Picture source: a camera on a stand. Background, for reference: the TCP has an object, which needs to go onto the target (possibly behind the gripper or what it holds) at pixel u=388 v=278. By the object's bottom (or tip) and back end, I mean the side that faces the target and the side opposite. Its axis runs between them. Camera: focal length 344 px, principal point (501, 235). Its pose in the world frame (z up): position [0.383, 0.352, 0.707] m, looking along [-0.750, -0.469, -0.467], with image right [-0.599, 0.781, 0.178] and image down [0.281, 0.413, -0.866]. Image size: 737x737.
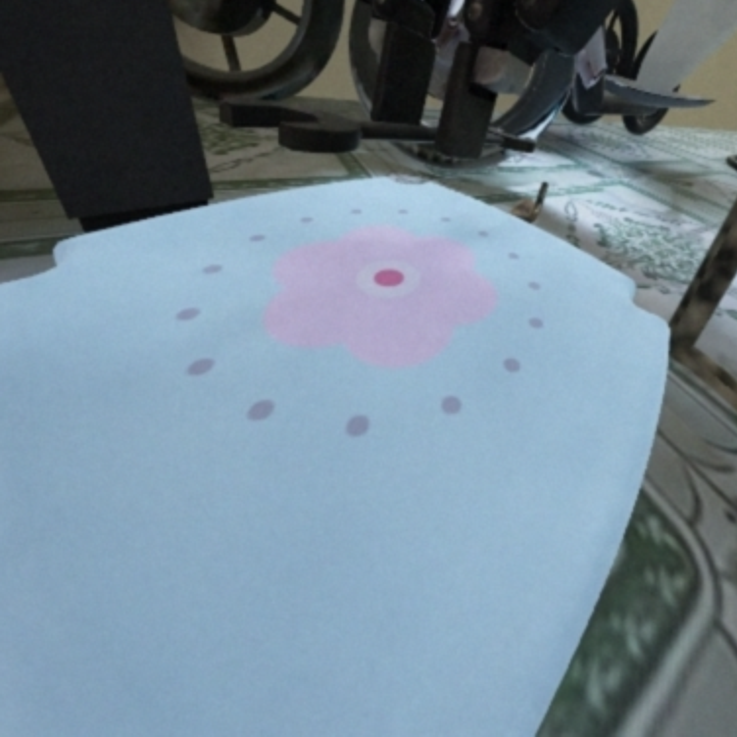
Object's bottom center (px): (432, 141)
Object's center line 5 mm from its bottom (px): (434, 129)
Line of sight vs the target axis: 53.3 degrees
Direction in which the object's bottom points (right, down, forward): [-0.25, 0.89, 0.38]
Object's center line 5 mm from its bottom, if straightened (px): (433, 128)
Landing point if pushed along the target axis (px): (423, 242)
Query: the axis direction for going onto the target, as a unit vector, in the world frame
[0.00, 0.00, -1.00]
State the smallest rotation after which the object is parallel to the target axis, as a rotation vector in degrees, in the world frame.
[0, 7, 0]
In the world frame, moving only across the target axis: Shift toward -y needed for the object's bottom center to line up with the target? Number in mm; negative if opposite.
-12.7
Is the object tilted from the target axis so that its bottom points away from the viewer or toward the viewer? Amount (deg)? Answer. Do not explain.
4.1 degrees toward
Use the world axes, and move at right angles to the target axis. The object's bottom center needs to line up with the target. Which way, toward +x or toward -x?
+x
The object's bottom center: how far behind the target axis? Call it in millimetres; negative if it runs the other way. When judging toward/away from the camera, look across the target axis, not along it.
+29.0
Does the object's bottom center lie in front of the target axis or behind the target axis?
Behind
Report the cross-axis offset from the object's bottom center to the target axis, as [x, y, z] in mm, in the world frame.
[29.5, 12.7, 0.0]
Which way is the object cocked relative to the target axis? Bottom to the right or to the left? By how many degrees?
5.3 degrees left
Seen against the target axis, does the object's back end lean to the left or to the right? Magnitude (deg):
5.3 degrees right
